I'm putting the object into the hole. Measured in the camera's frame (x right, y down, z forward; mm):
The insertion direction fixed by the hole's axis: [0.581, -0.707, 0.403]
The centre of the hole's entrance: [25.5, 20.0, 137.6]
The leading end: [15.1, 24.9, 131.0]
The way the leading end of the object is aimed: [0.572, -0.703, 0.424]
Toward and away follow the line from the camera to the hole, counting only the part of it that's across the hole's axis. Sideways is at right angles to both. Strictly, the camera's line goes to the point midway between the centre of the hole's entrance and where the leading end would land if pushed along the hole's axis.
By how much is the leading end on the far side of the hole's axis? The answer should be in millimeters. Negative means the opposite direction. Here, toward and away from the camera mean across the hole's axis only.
-2.9
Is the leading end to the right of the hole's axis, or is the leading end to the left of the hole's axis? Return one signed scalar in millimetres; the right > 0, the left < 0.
-4.4
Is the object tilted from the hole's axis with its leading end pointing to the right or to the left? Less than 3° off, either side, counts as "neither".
neither
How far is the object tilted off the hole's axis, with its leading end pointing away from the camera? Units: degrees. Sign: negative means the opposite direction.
1
